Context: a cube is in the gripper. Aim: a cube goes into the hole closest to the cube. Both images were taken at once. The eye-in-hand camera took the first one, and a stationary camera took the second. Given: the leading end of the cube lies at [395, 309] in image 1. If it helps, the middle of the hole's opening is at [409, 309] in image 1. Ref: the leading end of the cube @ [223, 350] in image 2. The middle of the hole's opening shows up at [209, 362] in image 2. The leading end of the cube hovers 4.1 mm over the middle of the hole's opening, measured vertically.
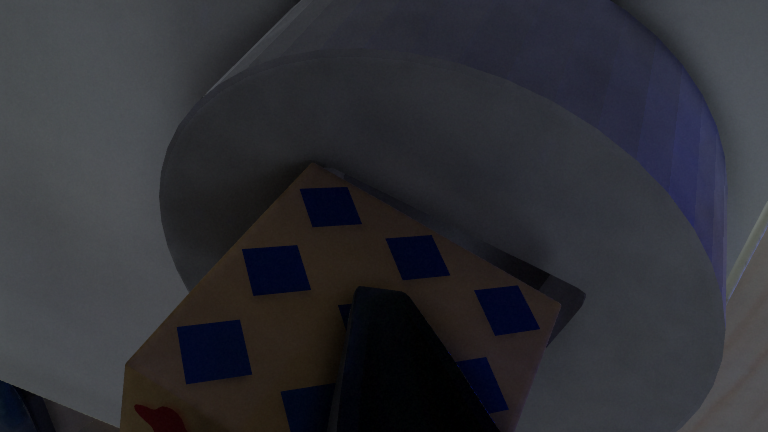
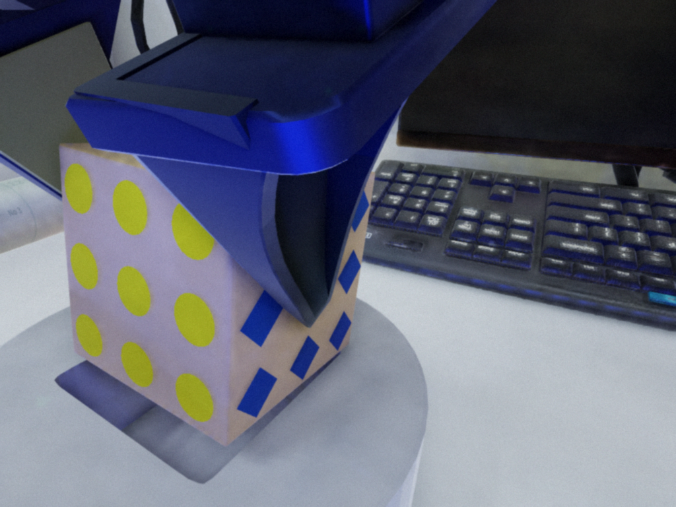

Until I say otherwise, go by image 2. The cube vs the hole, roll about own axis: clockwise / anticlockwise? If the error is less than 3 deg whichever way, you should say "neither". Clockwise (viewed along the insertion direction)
neither
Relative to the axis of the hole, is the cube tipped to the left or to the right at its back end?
Right
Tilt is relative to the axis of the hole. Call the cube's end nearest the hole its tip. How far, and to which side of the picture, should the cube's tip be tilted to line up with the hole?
5.0° to the right
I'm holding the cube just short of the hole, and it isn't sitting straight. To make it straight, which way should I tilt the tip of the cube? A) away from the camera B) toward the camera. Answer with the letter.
A
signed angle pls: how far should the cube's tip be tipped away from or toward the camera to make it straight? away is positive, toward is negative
+2.8°
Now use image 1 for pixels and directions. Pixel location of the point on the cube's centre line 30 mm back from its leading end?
[331, 412]
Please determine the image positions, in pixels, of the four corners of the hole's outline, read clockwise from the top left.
[319, 161], [592, 293], [479, 425], [271, 321]
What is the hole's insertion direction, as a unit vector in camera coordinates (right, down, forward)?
[0.34, -0.63, 0.70]
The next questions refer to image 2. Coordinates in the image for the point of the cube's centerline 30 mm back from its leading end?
[227, 257]
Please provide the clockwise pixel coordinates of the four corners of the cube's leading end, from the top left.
[72, 355], [222, 292], [349, 346], [224, 453]
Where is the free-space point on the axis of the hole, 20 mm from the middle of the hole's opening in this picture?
[204, 305]
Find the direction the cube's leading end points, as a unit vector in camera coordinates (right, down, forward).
[-0.12, 0.94, 0.33]
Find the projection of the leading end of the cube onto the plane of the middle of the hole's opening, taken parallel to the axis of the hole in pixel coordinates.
[224, 361]
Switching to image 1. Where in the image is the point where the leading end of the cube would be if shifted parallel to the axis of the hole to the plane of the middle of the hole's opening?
[401, 296]
